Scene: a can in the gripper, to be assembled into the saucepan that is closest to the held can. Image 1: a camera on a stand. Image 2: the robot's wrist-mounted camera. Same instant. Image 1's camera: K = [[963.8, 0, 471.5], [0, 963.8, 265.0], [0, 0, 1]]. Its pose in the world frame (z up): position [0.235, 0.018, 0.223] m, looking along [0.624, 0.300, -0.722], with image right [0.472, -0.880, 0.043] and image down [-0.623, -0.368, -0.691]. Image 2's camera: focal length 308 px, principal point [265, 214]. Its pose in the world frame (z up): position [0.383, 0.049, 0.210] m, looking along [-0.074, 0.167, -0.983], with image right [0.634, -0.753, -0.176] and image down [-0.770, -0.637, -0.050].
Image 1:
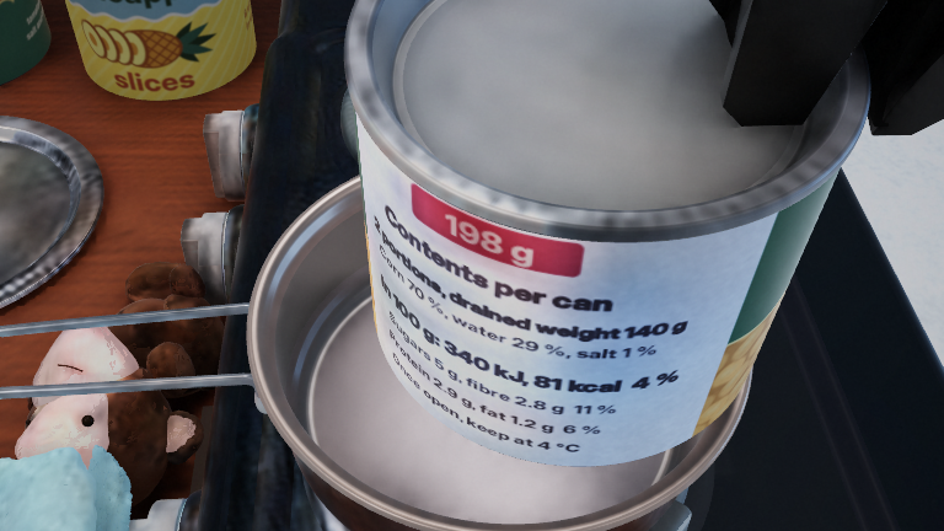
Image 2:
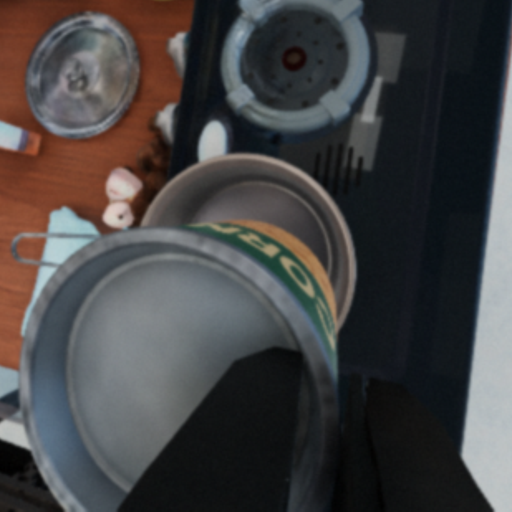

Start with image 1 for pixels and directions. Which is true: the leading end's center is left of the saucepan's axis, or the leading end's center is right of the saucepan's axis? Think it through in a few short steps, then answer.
Leading end at [564, 296], saucepan at [502, 312]
Gap along the axis ≈ 17.7 mm
Pushed straight in, it lands at [554, 360]
Its miss has a component of 57.6 px right
Scale that way ≈ 5.27 px/mm
Offset = 57.6 / 5.27 = 10.9 mm
Answer: right
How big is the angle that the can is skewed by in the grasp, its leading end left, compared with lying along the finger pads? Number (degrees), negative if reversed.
-1
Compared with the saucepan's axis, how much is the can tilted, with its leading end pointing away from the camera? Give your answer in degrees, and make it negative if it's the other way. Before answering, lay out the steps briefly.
If it were straight, the can would be seen about 43° from end-on
It's seen about 38° from end-on
Its tail end leans 43 - 38 = 5° toward the camera, so its leading end points away from the camera
Answer: +5
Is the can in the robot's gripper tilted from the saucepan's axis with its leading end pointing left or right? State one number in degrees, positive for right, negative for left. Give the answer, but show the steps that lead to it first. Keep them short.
Leading end at [564, 296]
50 mm back along its center line: [598, 69]
If it were straight, that would be at [606, 50]
The difference has a component of 6.4 px left
At about 7.49 px/mm, that's 6.4 / 7.49 = 0.9 mm
Its tail end leans asin(0.9 / 50) = 1° that way, so its leading end points right
Answer: +1
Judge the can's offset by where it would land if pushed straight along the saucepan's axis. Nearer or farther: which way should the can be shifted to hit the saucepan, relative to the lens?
Farther
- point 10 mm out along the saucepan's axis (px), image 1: [505, 277]
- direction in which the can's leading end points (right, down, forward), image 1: [-0.01, 0.63, 0.78]
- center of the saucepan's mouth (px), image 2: [237, 267]
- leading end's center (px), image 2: [243, 309]
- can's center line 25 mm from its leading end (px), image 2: [217, 338]
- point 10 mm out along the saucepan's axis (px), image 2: [230, 270]
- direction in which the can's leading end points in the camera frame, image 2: [0.22, -0.03, 0.98]
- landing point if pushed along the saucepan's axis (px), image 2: [253, 298]
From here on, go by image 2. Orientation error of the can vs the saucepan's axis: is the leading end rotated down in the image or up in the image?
up
